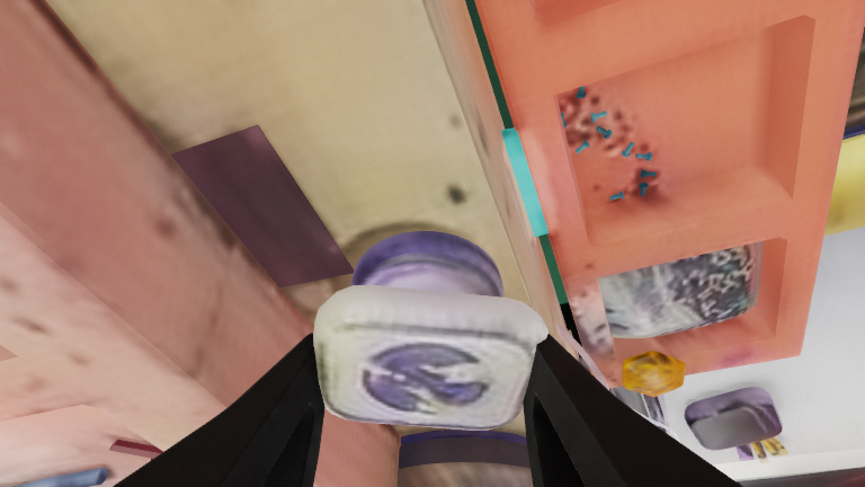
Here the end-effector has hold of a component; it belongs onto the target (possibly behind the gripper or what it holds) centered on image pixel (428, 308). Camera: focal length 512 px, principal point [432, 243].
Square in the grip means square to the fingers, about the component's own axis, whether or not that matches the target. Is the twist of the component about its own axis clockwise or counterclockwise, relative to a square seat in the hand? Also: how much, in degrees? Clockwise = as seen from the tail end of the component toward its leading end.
7° clockwise
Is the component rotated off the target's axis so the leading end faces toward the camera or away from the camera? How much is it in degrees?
1° away
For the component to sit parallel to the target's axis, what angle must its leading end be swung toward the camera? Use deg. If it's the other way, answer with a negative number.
1
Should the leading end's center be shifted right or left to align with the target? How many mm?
0.1 mm right
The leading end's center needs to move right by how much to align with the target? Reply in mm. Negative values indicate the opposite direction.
0.1
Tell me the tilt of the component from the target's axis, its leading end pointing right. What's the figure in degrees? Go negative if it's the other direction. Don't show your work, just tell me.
0
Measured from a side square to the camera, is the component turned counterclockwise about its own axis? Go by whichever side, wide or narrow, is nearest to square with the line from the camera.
no
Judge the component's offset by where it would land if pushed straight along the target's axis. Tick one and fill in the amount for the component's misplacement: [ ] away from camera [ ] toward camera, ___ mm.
Away from camera, 3.6 mm
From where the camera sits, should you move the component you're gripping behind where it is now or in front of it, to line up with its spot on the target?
In front
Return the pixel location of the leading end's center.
[427, 343]
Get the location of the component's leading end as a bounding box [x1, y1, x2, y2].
[326, 275, 547, 396]
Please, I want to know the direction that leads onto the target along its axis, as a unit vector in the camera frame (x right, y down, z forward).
[0.00, -0.69, 0.73]
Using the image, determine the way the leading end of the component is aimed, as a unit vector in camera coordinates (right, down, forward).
[0.01, -0.67, 0.74]
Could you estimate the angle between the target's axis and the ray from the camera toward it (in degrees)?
51
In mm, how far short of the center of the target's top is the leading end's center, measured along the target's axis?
7.1 mm
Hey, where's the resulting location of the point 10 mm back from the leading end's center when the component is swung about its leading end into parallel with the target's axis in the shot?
[426, 382]
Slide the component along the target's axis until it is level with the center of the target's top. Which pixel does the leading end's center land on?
[427, 318]
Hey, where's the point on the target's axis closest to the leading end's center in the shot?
[427, 333]
